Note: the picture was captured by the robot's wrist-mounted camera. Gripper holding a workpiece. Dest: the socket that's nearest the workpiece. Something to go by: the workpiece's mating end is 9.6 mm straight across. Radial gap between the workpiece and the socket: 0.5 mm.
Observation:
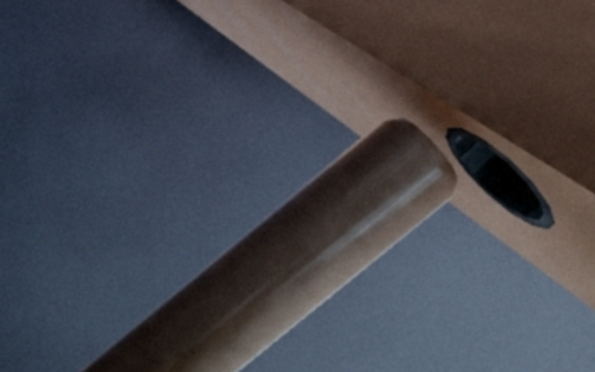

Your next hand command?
Swing the workpiece's back end 3 deg toward the bottom of the picture and 2 deg nearer to the camera, pivoting on its leading end. Move the workpiece 6.2 mm toward the bottom of the picture and 2.0 mm further from the camera. Then push it straight in.
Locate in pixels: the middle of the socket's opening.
[497, 178]
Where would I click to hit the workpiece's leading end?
[427, 150]
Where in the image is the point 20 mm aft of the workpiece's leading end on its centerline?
[262, 285]
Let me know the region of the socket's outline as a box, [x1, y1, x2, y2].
[454, 137, 543, 219]
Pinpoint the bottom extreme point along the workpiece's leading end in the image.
[463, 188]
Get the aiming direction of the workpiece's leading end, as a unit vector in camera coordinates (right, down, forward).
[0.76, -0.64, -0.07]
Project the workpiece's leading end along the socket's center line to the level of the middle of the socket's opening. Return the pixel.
[453, 126]
